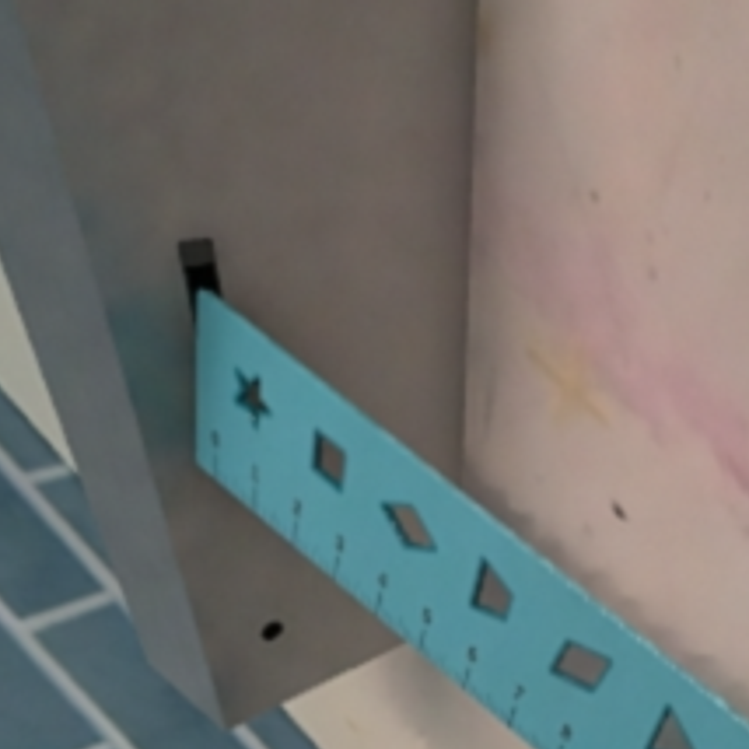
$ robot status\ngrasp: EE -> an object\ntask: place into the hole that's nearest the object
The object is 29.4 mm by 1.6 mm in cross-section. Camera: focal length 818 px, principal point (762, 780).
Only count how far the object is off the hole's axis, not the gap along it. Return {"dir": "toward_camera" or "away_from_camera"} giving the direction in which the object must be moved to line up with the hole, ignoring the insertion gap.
{"dir": "away_from_camera"}
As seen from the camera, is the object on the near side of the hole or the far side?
near
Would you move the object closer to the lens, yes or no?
No
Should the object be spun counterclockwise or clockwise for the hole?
Counterclockwise
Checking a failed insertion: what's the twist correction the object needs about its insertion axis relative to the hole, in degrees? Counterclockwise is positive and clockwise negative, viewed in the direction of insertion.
12°
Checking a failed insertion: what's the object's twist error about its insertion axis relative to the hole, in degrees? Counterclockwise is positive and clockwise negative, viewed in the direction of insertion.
-12°
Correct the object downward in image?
No
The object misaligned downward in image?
Yes
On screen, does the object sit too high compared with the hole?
No
